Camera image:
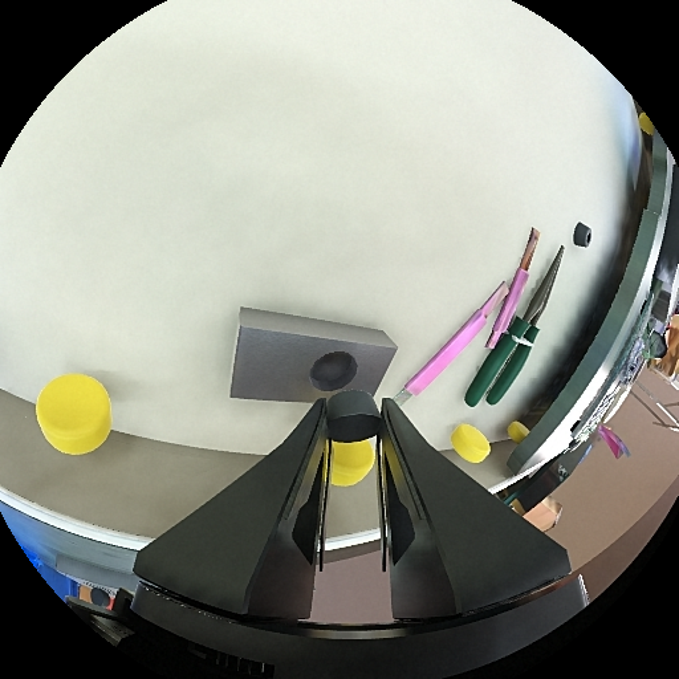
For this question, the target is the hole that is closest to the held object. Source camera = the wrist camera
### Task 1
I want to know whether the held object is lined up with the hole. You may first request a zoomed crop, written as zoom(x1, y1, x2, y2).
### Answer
zoom(300, 300, 440, 440)
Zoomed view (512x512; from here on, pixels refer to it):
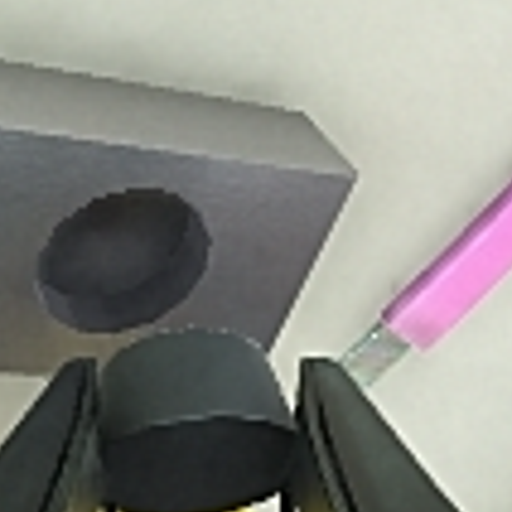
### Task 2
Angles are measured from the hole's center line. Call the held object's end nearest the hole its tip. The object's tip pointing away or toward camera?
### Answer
toward
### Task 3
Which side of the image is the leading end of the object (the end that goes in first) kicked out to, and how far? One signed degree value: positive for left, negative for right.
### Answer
-16.1°
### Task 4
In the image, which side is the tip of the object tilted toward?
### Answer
Right
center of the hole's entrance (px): [125, 265]
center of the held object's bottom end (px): [181, 373]
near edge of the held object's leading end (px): [154, 325]
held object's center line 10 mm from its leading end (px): [192, 458]
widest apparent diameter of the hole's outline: 182 px
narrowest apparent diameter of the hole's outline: 133 px
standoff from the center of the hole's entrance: 19.2 mm
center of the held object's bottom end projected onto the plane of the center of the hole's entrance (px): [125, 262]
